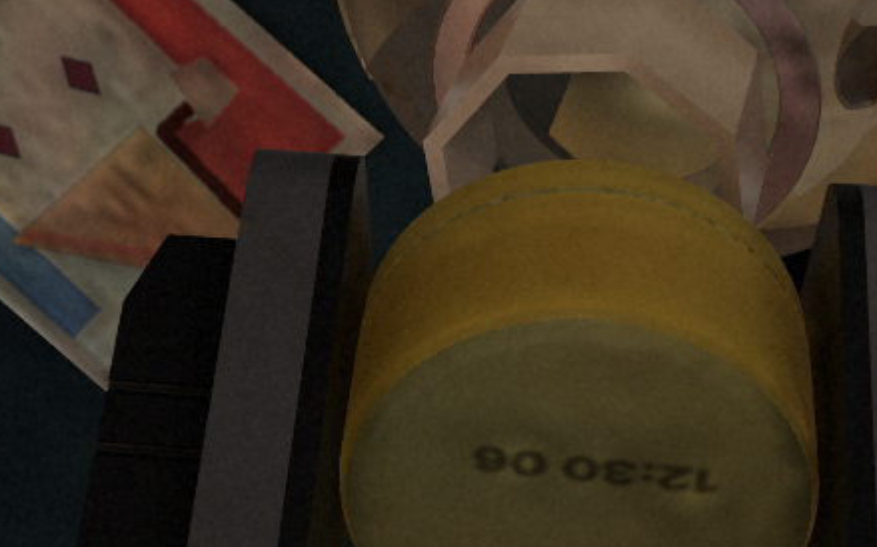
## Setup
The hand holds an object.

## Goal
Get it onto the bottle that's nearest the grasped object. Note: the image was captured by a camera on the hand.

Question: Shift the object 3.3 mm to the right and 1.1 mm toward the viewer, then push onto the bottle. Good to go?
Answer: Not yet. That move goes the wrong way. Tilt the object's back end 10 deg to the left, pivoting on its leading end. Move the object 3.3 mm to the left and 1.1 mm toward the viewer. Then guide it straight on.
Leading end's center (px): (583, 341)
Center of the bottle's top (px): (584, 196)
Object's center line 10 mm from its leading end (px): (579, 435)
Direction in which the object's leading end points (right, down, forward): [0.05, -0.57, 0.82]
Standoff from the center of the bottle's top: 15.4 mm
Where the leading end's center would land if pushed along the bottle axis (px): (622, 222)
